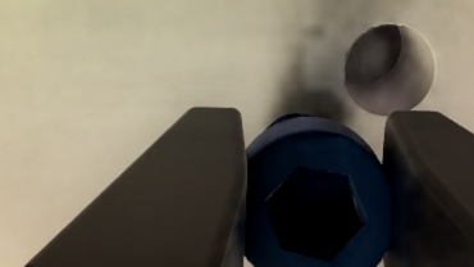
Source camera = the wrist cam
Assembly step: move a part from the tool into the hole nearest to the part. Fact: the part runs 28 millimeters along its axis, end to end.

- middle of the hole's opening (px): (389, 70)
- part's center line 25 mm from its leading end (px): (311, 204)
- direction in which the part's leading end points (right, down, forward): [0.04, 0.03, 1.00]
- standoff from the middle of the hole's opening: 2 mm
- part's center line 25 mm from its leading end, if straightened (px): (347, 238)
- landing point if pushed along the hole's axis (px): (295, 149)
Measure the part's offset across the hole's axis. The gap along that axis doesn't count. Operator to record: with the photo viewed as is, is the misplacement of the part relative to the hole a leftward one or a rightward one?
Leftward
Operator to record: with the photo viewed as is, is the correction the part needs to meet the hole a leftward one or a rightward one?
Rightward
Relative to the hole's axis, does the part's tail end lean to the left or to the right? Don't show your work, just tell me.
left
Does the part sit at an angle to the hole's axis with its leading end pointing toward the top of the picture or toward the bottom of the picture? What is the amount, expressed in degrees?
down, 6°
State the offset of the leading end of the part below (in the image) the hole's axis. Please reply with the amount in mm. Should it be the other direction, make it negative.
8
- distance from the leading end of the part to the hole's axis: 12 mm
